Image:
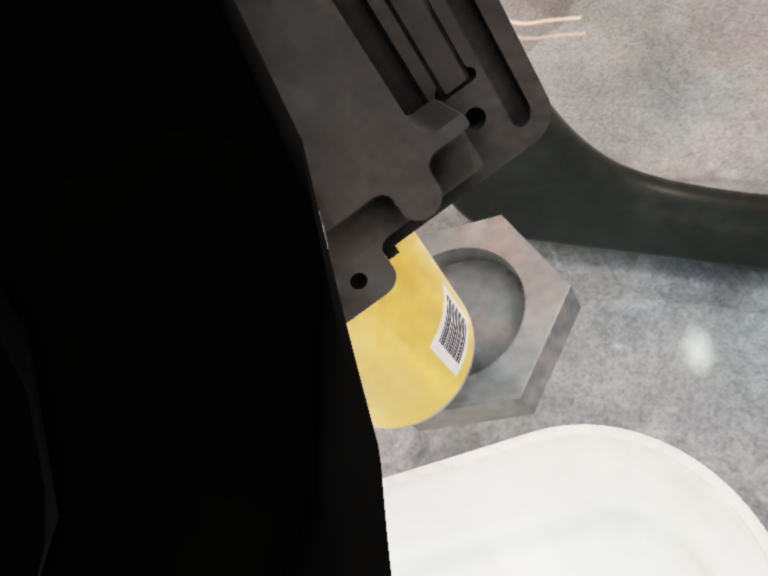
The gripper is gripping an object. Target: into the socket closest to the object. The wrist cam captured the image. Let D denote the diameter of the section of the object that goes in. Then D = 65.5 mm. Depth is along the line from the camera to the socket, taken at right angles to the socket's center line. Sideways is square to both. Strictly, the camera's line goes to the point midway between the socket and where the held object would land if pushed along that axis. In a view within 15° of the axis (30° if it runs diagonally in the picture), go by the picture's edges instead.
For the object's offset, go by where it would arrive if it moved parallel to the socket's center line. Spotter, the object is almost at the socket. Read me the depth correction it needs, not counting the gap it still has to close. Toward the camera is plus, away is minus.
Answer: -14.7 mm

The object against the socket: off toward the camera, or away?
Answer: toward the camera
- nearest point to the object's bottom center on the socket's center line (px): (428, 281)
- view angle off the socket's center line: 34 degrees
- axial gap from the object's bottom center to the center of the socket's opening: 28.6 mm
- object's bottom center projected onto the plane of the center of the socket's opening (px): (424, 375)
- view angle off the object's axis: 29 degrees

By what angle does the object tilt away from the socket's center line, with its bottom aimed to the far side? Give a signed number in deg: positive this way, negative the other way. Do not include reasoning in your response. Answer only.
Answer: 6

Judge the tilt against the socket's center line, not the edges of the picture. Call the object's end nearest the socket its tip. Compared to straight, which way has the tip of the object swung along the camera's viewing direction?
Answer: Away from the camera
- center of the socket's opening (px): (452, 310)
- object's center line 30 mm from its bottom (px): (368, 322)
